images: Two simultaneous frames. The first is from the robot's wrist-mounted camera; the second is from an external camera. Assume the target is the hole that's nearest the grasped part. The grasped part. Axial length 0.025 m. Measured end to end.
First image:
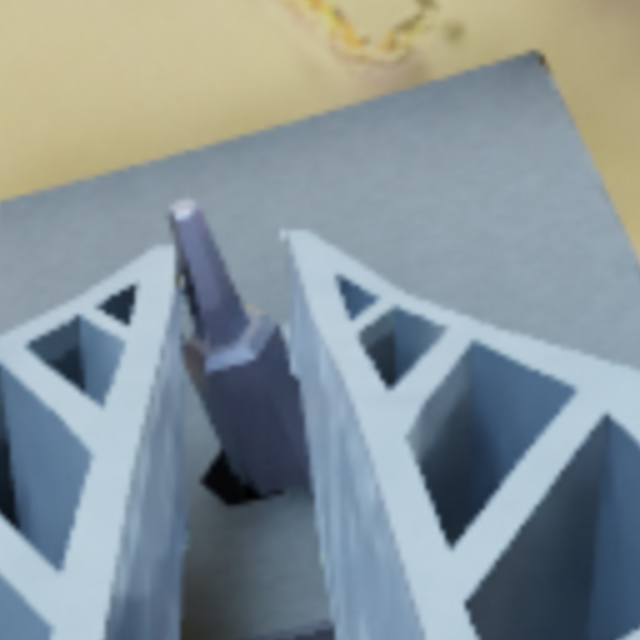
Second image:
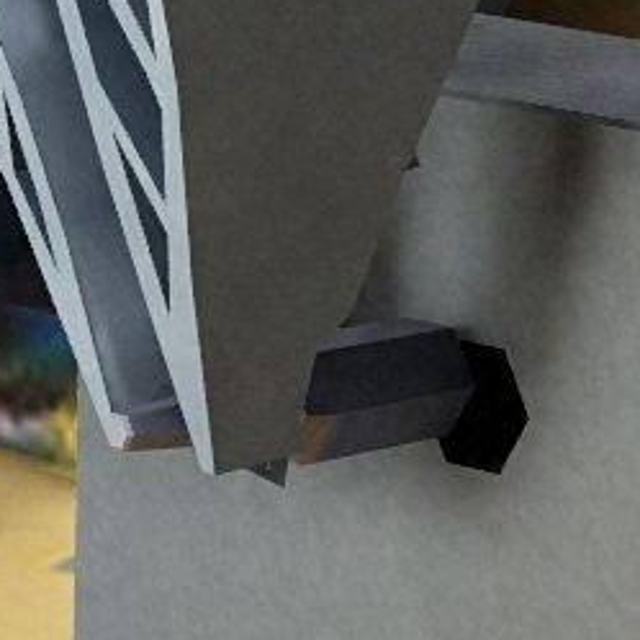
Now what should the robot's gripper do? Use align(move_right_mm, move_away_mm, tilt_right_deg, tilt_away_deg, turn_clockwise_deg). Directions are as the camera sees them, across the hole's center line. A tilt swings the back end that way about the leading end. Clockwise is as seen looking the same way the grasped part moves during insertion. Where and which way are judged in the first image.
align(-2.1, 1.9, 2, 0, 0)
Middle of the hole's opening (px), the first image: (252, 468)
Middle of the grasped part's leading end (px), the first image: (283, 467)
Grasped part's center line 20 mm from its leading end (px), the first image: (195, 260)
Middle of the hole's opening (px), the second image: (474, 406)
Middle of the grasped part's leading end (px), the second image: (436, 374)
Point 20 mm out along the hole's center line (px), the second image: (217, 459)
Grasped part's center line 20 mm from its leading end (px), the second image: (184, 423)
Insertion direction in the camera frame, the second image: [0.55, -0.11, 0.83]
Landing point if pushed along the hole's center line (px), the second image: (444, 372)
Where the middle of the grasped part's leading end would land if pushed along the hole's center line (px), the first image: (285, 473)
